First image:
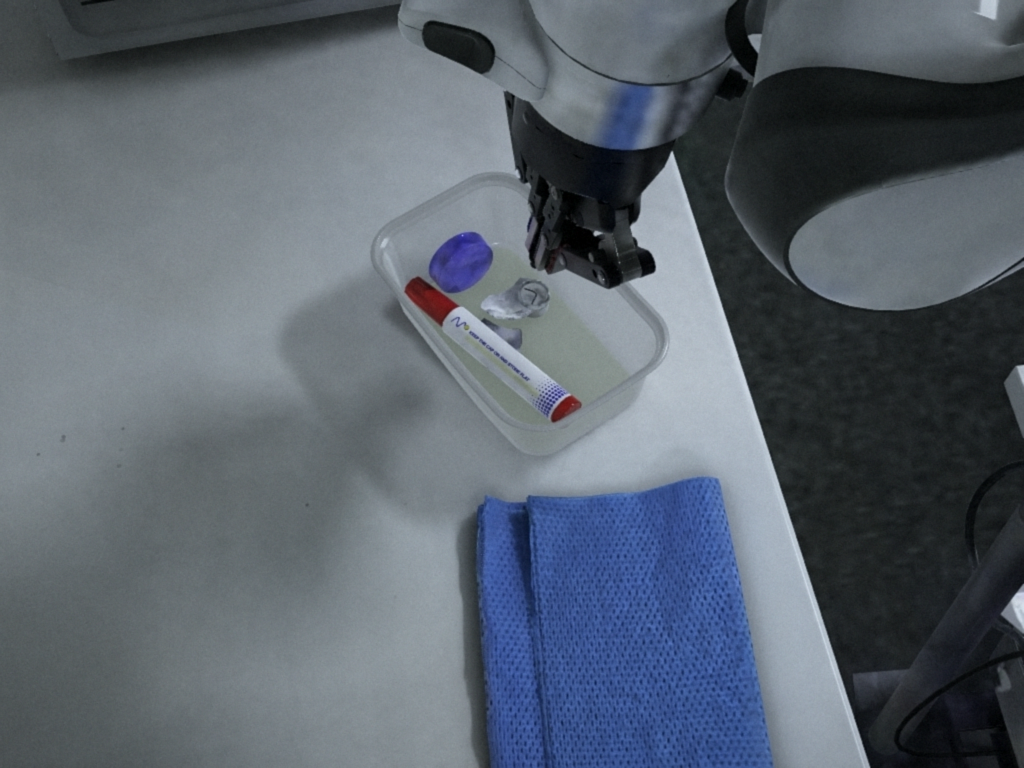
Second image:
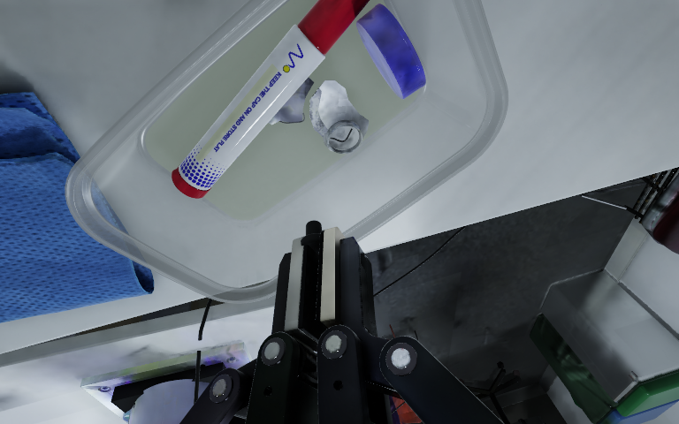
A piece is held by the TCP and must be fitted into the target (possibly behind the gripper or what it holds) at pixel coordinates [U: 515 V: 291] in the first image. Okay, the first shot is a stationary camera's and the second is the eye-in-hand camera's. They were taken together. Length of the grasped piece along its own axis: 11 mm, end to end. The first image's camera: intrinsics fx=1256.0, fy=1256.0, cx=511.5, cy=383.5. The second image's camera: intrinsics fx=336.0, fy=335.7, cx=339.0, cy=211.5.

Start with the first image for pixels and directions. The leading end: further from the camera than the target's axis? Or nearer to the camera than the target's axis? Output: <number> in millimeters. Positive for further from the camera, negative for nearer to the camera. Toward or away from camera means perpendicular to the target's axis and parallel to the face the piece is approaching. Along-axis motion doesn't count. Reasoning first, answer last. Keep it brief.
The first image: leading end at (535, 264), target at (515, 291)
The second image: leading end at (313, 224), target at (301, 167)
Let g be the gap along the axis, d the offset away from the first image's camera, and s the offset to the right in the first image
s ≈ 11.5 mm
In the first image it looks 14.2 mm out along the axis: 0.6 g + 0.8 d - 0.01 s = 14.2
In the second image it looks -1.3 mm across the axis (right is positive): 0.99 d - 0.14 s = -1.3
Solving: g = 23.4 mm, d = 0.3 mm
Final answer: 0.3
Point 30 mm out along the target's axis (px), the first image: (513, 258)
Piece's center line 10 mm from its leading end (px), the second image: (314, 245)
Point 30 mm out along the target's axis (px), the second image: (313, 211)
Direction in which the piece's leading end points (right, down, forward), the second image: [-0.09, -0.78, 0.62]
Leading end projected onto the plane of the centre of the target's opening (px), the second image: (304, 189)
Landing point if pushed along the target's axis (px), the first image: (536, 290)
